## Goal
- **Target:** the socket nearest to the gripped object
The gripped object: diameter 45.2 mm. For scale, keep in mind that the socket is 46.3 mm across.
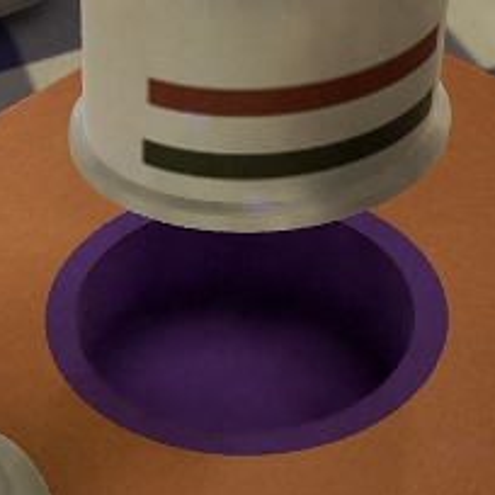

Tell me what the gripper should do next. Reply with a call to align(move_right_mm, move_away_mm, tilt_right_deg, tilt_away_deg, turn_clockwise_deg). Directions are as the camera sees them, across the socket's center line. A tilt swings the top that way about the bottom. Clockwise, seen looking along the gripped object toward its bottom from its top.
align(-0.2, 0.6, 1, -6, 0)
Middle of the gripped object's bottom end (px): [252, 134]
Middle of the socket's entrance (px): [239, 309]
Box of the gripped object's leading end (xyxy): [69, 44, 447, 239]
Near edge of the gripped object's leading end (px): [245, 240]
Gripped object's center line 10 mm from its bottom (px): [255, 61]
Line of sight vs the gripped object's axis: 58°
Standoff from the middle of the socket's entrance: 31.0 mm
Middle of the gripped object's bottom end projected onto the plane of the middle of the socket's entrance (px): [240, 311]
